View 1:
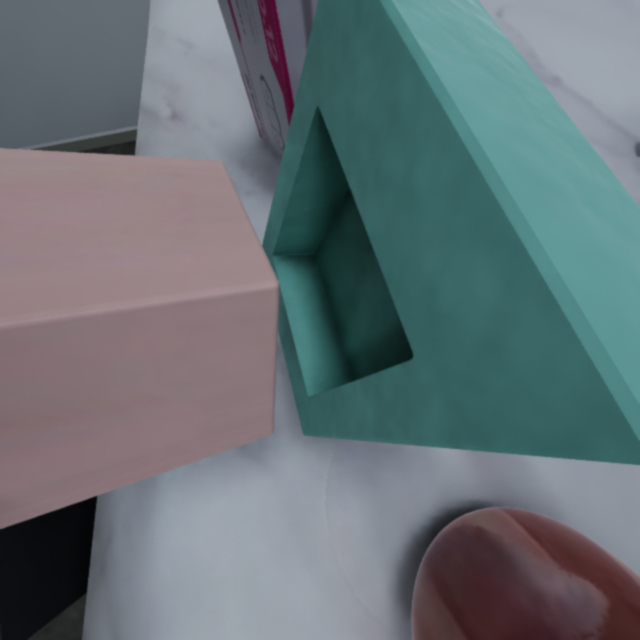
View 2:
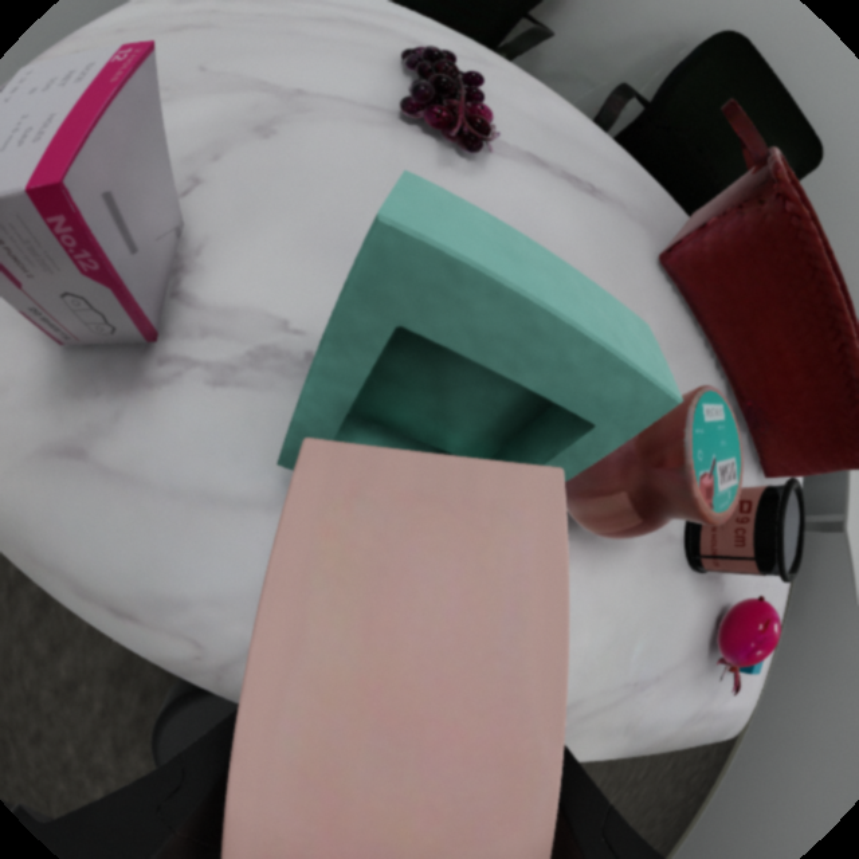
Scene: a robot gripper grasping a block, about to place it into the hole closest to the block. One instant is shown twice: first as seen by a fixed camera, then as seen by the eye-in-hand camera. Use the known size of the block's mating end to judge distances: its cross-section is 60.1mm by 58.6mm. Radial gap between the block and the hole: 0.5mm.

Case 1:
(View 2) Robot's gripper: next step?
Tilt the block's rear end 3 deg closer to the camera, pivoting on its leading end. Twist it 24 deg clockwise, as seen from its rear end. Shift the block 4.7 mm right and 7.7 mm closer to the camera. Then push it straight in.
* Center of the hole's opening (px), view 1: (311, 284)
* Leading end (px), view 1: (249, 300)
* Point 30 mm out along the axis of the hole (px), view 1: (201, 293)
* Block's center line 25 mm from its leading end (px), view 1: (153, 314)
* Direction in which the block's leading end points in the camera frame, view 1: [0.91, -0.18, 0.37]
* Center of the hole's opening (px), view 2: (451, 441)
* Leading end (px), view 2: (428, 505)
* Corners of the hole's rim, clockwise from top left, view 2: (397, 324), (598, 425), (480, 508), (324, 454)
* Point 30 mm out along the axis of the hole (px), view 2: (443, 537)
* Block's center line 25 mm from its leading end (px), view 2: (418, 591)
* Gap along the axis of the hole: 17.3 mm
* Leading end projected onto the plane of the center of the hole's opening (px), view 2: (433, 455)
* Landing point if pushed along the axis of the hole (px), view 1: (302, 295)
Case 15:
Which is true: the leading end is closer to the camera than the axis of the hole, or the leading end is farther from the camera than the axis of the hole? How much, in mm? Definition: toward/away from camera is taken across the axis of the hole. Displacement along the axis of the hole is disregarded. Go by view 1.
8.5 mm farther
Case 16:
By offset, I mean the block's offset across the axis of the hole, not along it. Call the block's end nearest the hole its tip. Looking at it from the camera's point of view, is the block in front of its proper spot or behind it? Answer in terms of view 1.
behind
